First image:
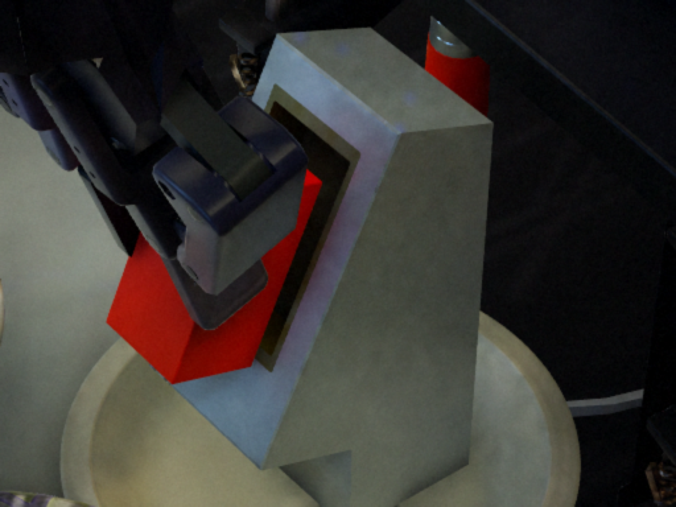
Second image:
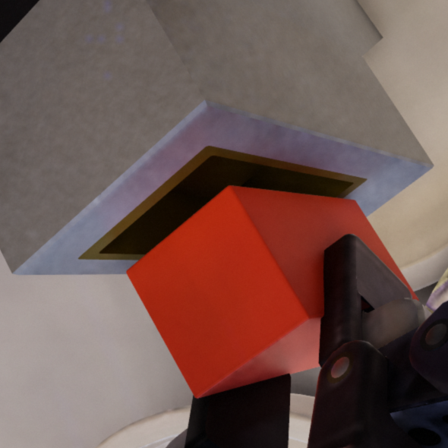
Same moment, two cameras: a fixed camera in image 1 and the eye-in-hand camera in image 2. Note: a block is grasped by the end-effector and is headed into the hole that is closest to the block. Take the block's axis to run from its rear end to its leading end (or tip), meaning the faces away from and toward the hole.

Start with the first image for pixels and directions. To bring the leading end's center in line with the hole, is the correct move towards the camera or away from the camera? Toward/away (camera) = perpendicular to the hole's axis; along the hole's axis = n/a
Towards
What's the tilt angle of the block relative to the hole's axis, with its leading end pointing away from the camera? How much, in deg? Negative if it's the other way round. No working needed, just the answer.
-1
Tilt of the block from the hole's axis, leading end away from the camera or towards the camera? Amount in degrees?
Towards, 1°
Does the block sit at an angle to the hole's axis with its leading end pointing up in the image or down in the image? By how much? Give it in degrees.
Up, 1°
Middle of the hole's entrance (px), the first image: (273, 229)
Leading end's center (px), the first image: (252, 246)
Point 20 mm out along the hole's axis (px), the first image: (218, 237)
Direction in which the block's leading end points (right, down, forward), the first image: [0.69, -0.13, 0.71]
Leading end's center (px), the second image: (250, 231)
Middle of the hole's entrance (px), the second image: (238, 214)
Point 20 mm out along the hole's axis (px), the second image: (285, 294)
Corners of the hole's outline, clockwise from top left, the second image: (97, 253), (211, 155), (354, 182), (258, 257)
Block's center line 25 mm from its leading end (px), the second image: (309, 328)
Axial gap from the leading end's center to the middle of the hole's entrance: 2.1 mm
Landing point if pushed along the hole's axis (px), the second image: (246, 223)
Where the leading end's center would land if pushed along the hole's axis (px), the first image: (257, 245)
